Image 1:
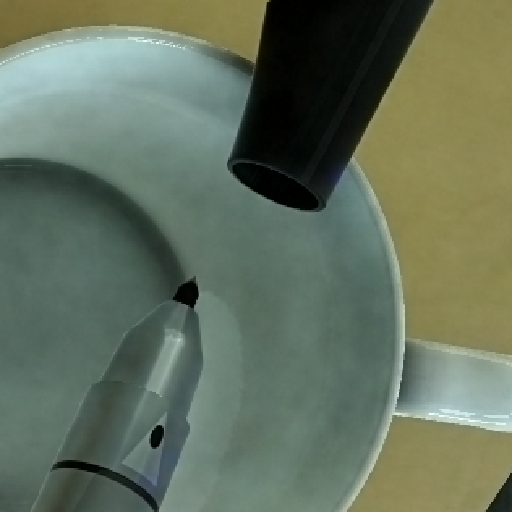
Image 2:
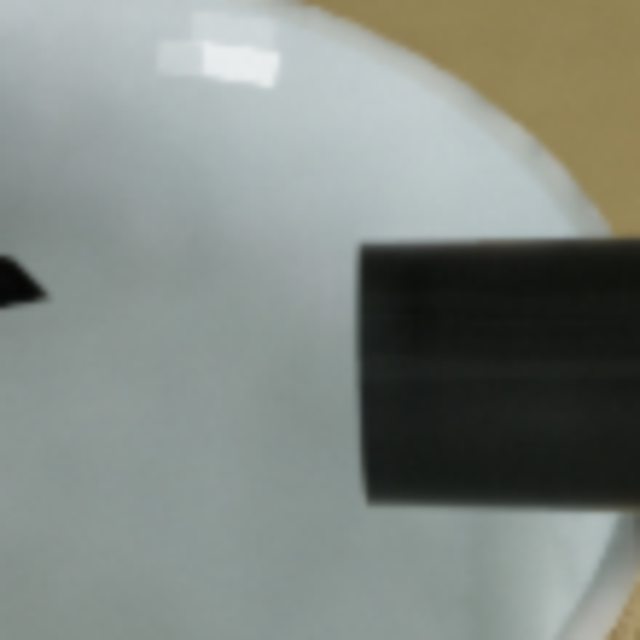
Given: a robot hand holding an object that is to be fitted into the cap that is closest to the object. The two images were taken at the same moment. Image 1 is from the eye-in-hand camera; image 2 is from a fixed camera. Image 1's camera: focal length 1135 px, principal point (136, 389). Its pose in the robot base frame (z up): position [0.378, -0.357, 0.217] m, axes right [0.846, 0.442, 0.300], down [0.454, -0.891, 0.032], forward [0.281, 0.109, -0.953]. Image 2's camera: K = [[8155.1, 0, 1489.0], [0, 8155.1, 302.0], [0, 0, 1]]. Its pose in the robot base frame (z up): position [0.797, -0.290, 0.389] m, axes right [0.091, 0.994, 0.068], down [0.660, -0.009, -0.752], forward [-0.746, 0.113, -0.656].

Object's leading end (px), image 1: (195, 276)
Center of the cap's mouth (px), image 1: (275, 186)
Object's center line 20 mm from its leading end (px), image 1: (147, 388)
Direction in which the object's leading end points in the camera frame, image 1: [0.35, -0.82, 0.46]
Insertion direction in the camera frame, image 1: [0.44, -0.89, 0.10]
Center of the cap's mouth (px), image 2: (361, 374)
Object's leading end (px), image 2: (52, 298)
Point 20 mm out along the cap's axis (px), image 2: (23, 381)
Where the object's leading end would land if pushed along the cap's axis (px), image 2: (362, 293)
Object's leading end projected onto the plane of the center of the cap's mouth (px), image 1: (250, 165)
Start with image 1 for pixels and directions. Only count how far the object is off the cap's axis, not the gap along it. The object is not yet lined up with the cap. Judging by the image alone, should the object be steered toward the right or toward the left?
Toward the right
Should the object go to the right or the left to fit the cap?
It should go to the right.
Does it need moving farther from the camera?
Yes.
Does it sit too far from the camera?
No.
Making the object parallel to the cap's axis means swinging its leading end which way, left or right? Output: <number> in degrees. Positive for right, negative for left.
+3
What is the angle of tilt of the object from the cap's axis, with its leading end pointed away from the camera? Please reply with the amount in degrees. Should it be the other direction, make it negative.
+22
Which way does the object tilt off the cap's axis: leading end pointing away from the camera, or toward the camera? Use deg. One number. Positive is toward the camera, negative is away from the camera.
-22
